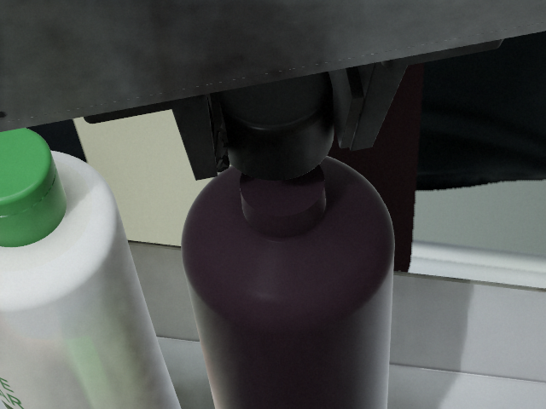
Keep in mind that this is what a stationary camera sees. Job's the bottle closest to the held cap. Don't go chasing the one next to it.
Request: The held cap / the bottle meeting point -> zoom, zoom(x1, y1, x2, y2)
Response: zoom(180, 10, 420, 250)
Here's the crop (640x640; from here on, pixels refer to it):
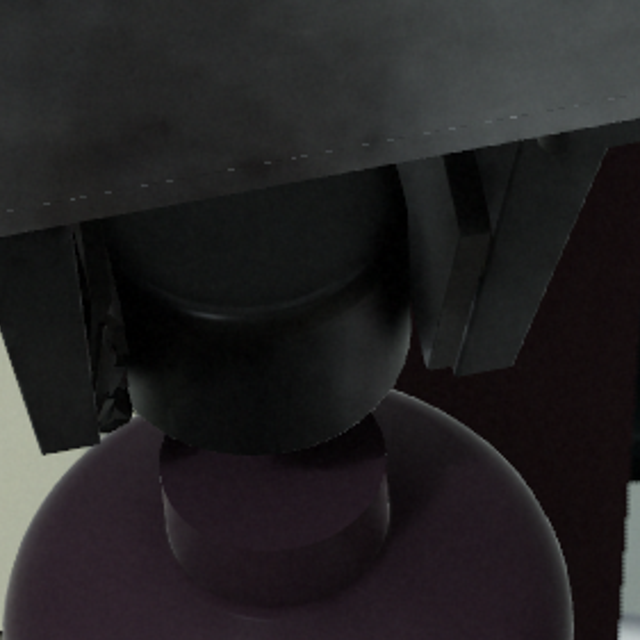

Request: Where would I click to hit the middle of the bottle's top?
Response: [272, 458]

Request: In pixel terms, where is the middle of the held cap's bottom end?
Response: [257, 332]

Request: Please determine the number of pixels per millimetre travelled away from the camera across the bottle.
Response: 7.0

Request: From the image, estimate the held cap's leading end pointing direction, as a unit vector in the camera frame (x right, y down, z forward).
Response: [0.06, 0.56, 0.83]

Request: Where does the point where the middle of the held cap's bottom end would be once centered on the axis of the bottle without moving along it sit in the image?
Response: [264, 370]

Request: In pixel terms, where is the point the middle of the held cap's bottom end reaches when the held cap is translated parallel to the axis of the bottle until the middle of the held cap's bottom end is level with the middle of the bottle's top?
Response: [265, 420]

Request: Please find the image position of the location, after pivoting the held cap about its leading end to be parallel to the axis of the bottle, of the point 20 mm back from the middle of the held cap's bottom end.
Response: [246, 211]

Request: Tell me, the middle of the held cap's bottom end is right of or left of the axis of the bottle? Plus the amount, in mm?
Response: left, 0.4 mm

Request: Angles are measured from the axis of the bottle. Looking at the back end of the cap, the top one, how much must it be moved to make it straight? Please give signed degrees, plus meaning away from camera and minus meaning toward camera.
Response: +2°

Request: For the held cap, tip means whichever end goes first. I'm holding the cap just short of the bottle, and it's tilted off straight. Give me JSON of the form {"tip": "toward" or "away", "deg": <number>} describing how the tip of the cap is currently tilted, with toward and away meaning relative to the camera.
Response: {"tip": "away", "deg": 2}

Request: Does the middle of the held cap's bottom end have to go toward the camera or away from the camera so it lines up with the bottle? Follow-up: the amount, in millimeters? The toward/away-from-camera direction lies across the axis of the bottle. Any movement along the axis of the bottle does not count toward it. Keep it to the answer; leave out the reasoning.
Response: toward, 5.5 mm

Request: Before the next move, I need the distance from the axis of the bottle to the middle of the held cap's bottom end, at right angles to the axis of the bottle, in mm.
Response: 5.5 mm
